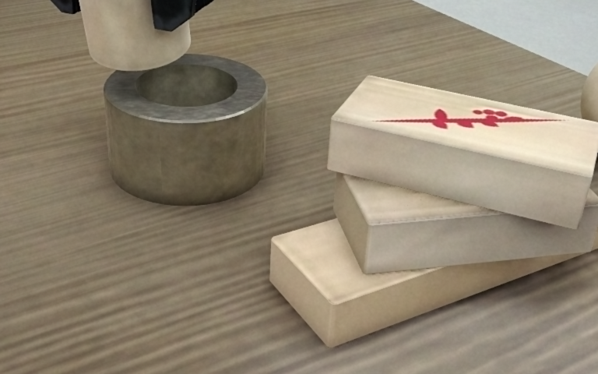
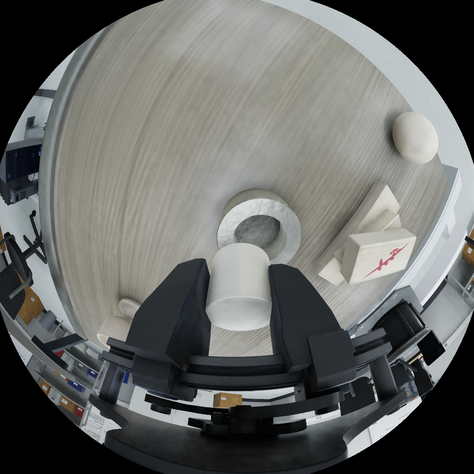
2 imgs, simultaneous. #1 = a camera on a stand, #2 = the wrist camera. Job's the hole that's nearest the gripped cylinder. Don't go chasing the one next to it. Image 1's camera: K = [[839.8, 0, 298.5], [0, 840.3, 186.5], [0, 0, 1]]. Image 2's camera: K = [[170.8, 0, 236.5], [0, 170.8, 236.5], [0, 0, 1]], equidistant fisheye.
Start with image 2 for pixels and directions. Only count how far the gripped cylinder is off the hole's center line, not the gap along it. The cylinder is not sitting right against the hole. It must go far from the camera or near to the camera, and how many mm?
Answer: Near to the camera, by 6 mm.
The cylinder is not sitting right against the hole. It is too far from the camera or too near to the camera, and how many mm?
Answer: Too far from the camera, by 6 mm.
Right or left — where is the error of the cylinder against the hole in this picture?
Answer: Left
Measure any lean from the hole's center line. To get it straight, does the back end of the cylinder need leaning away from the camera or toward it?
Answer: Toward the camera
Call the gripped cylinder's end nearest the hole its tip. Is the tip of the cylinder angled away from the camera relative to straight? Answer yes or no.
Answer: no
